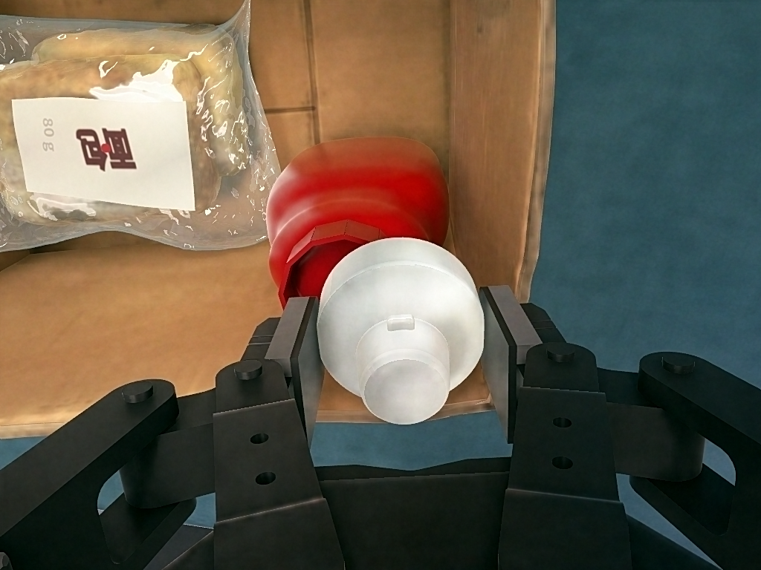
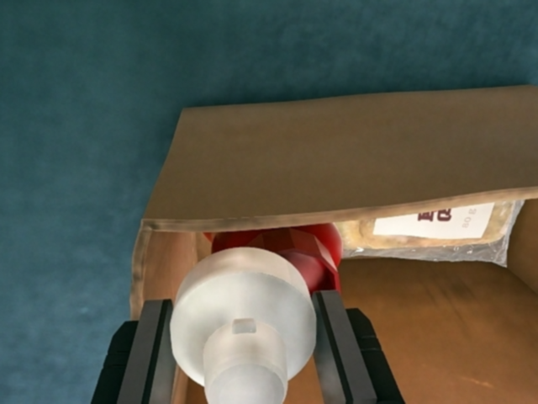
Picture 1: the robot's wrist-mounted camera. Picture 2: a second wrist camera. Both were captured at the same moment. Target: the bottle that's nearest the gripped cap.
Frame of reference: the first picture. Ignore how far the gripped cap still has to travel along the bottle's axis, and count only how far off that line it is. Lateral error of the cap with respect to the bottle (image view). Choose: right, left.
Right
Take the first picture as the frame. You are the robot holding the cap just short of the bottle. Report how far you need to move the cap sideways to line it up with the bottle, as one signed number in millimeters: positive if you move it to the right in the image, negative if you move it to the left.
-15.0 mm
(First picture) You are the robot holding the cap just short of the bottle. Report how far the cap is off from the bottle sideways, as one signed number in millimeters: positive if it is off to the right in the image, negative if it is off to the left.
+15.0 mm
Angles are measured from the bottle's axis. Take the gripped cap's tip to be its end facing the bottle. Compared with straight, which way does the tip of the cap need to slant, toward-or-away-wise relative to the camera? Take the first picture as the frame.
Away from the camera
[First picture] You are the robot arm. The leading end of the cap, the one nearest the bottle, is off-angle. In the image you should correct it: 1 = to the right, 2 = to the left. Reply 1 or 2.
1
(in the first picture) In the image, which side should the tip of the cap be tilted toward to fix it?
Right
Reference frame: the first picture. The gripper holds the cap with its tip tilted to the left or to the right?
The tip is tilted to the left.
